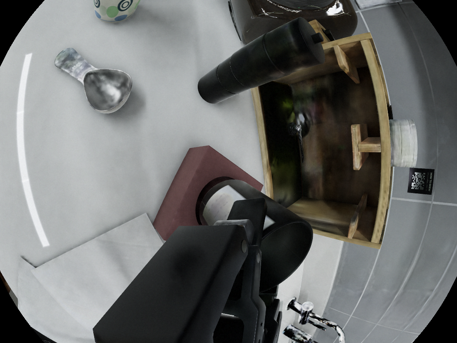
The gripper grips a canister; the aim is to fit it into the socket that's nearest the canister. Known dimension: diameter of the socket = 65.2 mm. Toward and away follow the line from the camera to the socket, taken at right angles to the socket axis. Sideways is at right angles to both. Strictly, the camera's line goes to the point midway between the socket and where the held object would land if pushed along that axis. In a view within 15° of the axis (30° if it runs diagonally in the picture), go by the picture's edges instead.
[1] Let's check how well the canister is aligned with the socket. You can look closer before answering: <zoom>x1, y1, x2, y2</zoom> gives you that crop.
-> <zoom>130, 110, 330, 310</zoom>
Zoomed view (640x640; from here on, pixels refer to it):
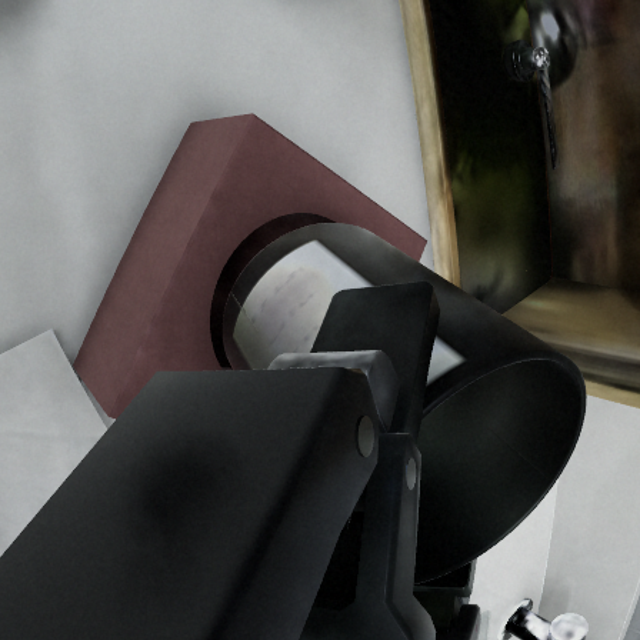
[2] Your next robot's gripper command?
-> Swing the canister's rear end 16° up in the image and 6° away from the camera, pivoting on its leading end. Move the canister 1.0 mm down in the image and 0.7 mm away from the camera. Then slide it straight in.
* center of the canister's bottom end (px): [315, 313]
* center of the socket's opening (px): [297, 310]
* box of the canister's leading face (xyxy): [221, 221, 399, 394]
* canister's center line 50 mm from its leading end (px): [396, 401]
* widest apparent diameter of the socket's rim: 194 px
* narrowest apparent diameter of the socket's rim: 154 px
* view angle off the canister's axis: 37°
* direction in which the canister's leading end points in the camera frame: [-0.40, -0.27, 0.88]
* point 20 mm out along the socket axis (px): [335, 324]
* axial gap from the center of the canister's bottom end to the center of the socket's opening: 10.2 mm
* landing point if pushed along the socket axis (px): [297, 307]
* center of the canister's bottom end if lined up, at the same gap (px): [316, 317]
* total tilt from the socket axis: 17°
